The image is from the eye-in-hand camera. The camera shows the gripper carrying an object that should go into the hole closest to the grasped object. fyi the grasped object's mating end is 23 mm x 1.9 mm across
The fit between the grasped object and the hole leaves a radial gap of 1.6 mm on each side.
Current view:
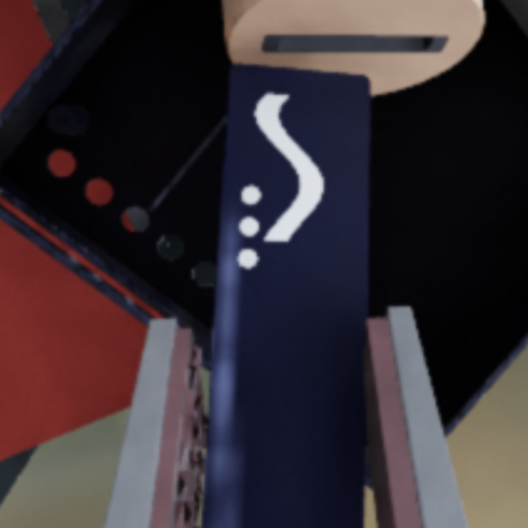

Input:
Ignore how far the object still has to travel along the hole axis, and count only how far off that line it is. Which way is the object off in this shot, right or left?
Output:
It's off to the left.
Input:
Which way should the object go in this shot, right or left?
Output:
It should go right.
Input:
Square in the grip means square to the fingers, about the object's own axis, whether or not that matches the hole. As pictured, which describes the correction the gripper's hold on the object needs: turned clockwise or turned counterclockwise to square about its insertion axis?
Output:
It needs to be turned counterclockwise.
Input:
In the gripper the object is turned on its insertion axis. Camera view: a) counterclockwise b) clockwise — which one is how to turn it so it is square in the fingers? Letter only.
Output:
a
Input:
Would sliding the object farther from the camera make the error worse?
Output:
No
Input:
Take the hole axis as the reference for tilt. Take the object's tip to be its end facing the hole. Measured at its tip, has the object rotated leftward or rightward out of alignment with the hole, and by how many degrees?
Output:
Rightward, 7°
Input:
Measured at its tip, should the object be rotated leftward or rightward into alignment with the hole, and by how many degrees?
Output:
Leftward, 7°
